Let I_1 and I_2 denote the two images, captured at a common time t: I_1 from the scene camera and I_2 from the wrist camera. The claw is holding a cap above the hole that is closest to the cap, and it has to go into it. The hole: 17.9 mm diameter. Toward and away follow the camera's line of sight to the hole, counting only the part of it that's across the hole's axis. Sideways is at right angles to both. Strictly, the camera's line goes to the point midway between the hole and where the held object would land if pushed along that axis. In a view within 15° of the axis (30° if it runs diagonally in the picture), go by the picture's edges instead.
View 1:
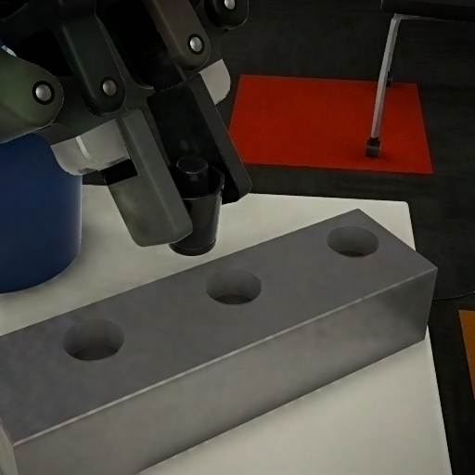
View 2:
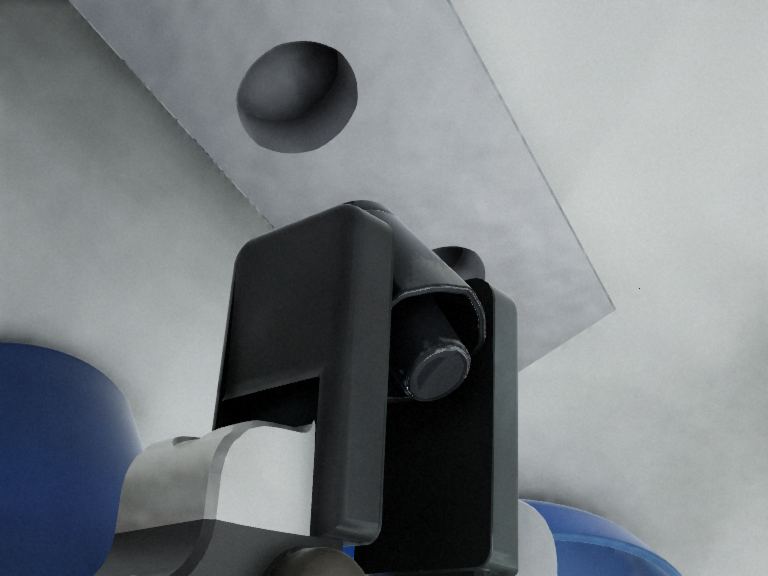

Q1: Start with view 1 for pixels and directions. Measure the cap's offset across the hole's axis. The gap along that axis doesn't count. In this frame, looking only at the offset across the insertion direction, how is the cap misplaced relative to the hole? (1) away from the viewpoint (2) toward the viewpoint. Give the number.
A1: 2
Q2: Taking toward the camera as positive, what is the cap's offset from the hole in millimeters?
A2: 2 mm
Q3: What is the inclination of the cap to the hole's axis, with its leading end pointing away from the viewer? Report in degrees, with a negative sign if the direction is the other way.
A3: +5
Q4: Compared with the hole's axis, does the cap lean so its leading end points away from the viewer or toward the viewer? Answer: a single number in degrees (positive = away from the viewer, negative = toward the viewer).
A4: +5
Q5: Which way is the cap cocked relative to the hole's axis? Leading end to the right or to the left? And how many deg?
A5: left, 1°
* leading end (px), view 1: (191, 240)
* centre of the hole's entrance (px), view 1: (233, 286)
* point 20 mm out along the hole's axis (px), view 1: (234, 234)
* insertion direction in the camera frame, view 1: [-0.01, 0.82, 0.58]
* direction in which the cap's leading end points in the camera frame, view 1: [-0.04, 0.76, 0.64]
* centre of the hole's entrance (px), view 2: (298, 99)
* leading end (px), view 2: (350, 244)
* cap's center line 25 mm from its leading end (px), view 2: (427, 358)
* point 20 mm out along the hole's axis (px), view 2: (336, 171)
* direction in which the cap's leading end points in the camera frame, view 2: [-0.39, -0.58, 0.72]
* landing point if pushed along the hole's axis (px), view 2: (314, 172)
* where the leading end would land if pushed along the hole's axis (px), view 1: (192, 290)
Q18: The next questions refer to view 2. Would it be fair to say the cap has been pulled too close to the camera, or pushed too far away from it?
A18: pushed
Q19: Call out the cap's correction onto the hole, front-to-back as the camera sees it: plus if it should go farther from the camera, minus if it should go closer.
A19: -13 mm
